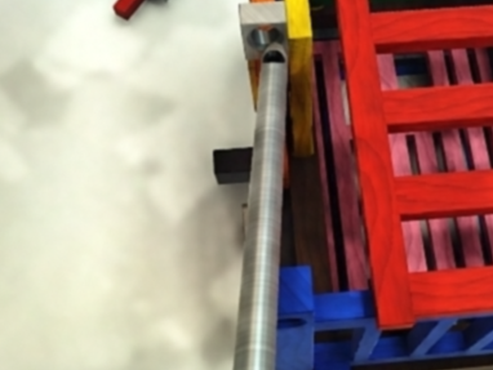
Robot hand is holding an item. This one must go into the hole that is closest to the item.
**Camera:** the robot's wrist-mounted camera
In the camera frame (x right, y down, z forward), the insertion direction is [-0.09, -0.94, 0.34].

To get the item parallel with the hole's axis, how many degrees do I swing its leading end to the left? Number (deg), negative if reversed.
5

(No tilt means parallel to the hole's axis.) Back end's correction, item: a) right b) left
a
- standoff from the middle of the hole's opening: 4.1 mm
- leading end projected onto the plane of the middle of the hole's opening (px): [274, 37]
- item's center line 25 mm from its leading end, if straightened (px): [281, 119]
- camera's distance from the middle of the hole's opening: 20.1 cm
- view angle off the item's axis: 33°
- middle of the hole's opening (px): [265, 38]
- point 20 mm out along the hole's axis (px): [269, 93]

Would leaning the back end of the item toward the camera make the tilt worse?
Yes
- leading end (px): [275, 48]
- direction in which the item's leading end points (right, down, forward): [-0.01, -0.76, 0.65]
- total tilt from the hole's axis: 21°
